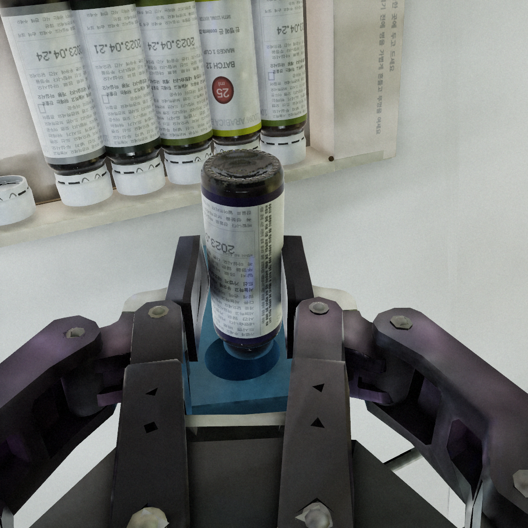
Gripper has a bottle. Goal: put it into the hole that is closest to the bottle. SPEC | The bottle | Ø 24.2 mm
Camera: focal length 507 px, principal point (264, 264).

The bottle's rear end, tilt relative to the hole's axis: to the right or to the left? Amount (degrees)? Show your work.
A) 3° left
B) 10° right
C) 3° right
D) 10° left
Leading end at (248, 341)
50 mm back along its center line: (244, 224)
If it were straight, that would be at (233, 216)
The difference has a component of 9.7 px to the right
At about 3.23 px/mm, that's 9.7 / 3.23 = 3.0 mm
Its rear end leans asin(3.0 / 50) = 3° that way, so its leading end points to the left
So: C
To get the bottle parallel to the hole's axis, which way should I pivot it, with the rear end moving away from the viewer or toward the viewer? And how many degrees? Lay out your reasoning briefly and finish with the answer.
If it were straight, the bottle would be seen about 52° from end-on
It's seen about 45° from end-on
Its rear end leans 52 - 45 = 7° toward the viewer, so its leading end points away from the viewer
So: Away, 7°
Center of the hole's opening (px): (242, 354)
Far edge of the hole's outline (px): (239, 331)
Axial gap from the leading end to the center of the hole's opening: 5.8 mm
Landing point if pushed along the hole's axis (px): (250, 353)
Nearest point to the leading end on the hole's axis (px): (240, 341)
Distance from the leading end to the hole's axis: 2.9 mm
